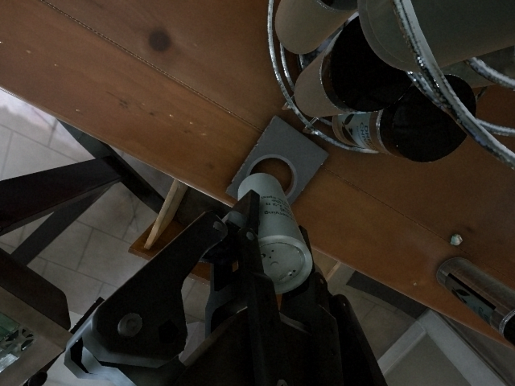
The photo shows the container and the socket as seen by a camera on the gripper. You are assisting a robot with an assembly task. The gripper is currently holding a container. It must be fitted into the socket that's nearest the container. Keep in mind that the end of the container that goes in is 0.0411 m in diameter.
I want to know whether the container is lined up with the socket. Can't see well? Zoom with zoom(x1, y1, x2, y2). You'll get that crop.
zoom(170, 120, 360, 310)
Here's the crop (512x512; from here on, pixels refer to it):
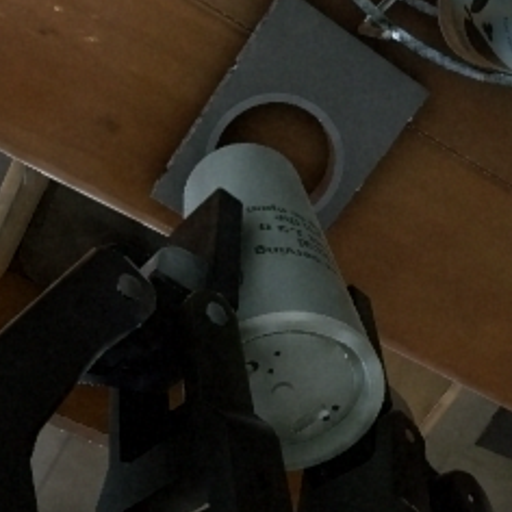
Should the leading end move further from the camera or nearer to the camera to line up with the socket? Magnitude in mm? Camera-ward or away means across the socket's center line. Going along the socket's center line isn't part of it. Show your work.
Leading end at (243, 197), socket at (274, 163)
Gap along the axis ≈ 15.1 mm
Pushed straight in, it lands at (241, 184)
Its miss has a component of 11.3 px further from the camera
Scale that way ≈ 2.6 px/mm
Offset = 11.3 / 2.6 = 4.3 mm
So: 4.3 mm nearer
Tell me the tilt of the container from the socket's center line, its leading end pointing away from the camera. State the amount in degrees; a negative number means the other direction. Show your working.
If it were straight, the container would be seen about 18° from end-on
It's seen about 27° from end-on
Its tail end leans 27 - 18 = 9° further from the camera, so its leading end points nearer to the camera
So: -9
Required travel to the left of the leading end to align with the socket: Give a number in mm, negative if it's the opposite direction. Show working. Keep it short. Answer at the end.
Leading end at (243, 197), socket at (274, 163)
Gap along the axis ≈ 15.1 mm
Pushed straight in, it lands at (241, 184)
Its miss has a component of 38.4 px to the left
Scale that way ≈ 2.71 px/mm
Offset = 38.4 / 2.71 = 14.2 mm
So: -14.2
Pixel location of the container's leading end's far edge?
(258, 245)
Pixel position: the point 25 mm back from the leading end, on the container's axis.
(250, 232)
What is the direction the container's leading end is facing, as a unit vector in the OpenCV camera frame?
[-0.08, -0.44, 0.89]
